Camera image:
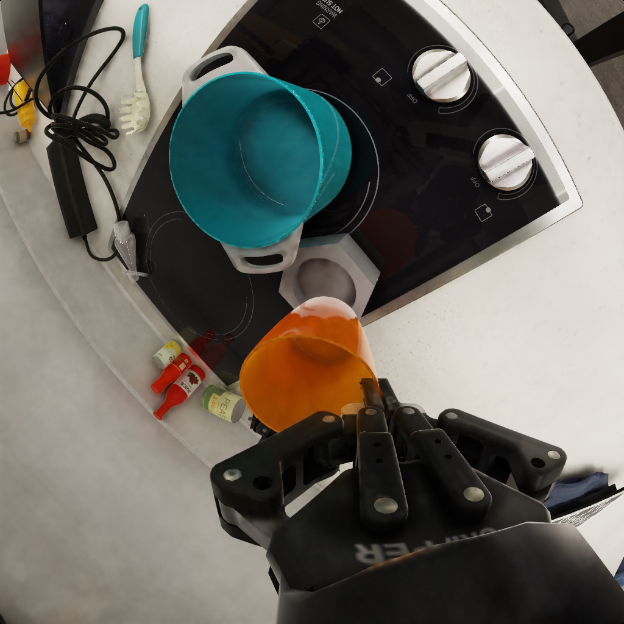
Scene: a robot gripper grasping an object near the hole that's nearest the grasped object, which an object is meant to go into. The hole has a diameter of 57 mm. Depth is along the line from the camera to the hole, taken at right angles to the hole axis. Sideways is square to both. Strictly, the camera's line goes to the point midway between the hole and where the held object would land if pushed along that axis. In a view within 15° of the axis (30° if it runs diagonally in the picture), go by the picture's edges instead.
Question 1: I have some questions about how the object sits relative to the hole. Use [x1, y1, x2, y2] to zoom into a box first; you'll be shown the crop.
[180, 210, 420, 450]
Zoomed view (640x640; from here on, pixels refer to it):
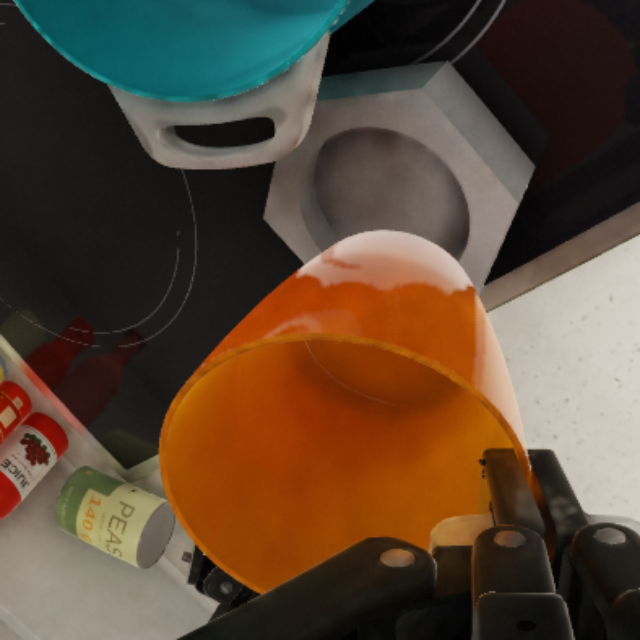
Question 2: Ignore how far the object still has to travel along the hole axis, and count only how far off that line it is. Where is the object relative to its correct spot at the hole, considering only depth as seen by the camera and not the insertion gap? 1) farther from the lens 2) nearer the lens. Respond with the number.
1
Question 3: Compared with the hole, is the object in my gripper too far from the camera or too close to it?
It's too far from the camera.
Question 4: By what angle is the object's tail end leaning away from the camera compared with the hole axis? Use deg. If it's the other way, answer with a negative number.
-12
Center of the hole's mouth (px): (381, 212)
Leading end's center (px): (389, 311)
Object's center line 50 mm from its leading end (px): (360, 416)
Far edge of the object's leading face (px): (348, 373)
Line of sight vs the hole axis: 35°
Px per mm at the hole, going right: 3.2
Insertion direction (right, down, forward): [0.37, -0.52, 0.77]
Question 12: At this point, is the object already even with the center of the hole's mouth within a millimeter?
No
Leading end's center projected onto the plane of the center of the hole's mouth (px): (424, 253)
